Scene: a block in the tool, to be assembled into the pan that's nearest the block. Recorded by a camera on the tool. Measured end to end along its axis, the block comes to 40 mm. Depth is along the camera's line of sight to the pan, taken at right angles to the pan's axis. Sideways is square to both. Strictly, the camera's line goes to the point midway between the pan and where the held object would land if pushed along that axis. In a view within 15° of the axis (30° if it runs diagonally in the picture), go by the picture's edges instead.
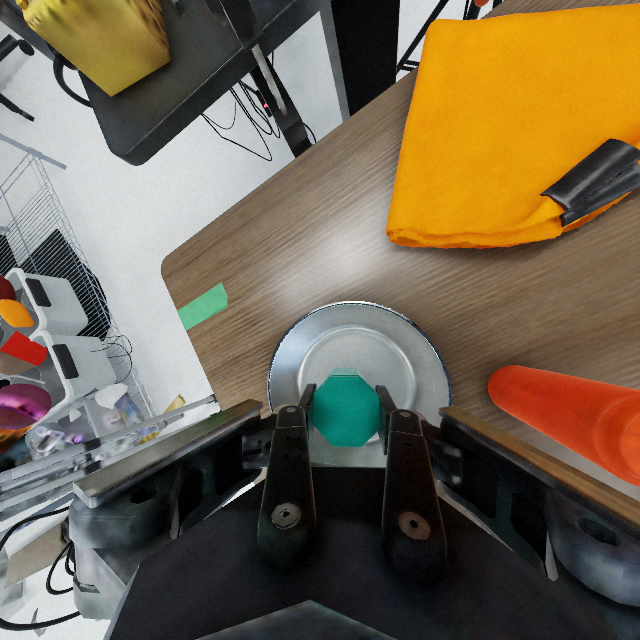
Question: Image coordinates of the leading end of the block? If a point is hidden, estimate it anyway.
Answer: (345, 394)

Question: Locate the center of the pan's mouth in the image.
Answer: (350, 392)

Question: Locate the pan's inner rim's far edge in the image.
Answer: (318, 468)

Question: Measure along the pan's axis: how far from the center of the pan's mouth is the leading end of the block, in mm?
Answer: 8.8 mm

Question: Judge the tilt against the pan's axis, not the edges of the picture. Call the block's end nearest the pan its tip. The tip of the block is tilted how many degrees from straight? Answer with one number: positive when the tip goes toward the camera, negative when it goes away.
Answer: -9°

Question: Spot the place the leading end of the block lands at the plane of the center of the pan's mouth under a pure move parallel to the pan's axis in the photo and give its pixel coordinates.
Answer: (347, 391)

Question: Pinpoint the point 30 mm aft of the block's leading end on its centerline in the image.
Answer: (346, 405)

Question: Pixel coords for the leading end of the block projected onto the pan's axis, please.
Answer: (349, 396)

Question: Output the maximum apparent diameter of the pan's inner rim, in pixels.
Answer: 184 px

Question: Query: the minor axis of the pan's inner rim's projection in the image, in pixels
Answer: 169 px

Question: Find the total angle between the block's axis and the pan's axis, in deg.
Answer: 11 degrees
